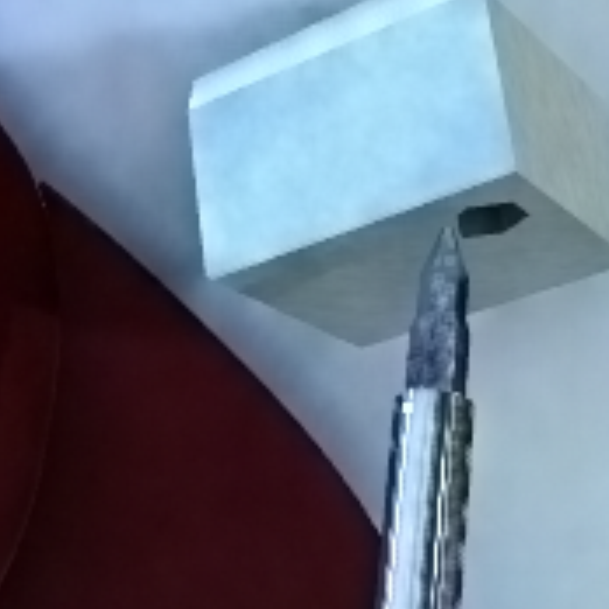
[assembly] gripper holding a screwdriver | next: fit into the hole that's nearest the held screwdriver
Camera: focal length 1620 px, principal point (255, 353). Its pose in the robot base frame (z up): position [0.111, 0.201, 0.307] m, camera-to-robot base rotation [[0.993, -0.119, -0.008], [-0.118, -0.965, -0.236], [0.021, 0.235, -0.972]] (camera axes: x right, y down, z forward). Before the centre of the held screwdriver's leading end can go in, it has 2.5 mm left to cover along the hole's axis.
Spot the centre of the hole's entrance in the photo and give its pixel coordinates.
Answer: (486, 220)

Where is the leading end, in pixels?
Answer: (448, 230)

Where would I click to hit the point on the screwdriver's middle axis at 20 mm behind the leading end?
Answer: (435, 390)

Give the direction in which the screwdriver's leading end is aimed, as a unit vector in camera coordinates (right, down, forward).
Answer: [0.11, -0.92, 0.38]

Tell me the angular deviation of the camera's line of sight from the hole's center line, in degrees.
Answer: 67°

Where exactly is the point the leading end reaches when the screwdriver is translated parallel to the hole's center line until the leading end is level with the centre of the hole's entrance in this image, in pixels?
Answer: (444, 210)

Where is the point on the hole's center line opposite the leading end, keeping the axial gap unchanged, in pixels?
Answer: (489, 239)

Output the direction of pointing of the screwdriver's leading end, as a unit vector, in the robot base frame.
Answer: [0.22, 0.78, -0.58]

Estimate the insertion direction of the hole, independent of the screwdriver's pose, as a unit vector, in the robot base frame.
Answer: [0.00, 0.84, -0.55]

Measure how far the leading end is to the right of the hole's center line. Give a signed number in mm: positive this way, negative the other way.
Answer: -4.5

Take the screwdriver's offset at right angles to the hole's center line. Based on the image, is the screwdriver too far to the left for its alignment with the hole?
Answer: Yes

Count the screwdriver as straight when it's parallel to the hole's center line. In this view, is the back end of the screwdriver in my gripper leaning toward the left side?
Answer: Yes

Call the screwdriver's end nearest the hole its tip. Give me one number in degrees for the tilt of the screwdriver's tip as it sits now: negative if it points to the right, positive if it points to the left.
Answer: -12°

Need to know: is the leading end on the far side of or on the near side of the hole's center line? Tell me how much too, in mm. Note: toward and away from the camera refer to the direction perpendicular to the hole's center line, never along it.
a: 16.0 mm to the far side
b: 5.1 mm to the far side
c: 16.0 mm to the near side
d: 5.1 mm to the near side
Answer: d

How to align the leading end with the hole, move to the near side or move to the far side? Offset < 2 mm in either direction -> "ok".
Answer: Far side

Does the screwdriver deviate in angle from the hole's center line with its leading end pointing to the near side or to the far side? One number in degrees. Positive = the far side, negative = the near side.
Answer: 5

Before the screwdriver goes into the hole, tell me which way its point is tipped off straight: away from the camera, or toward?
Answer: Away
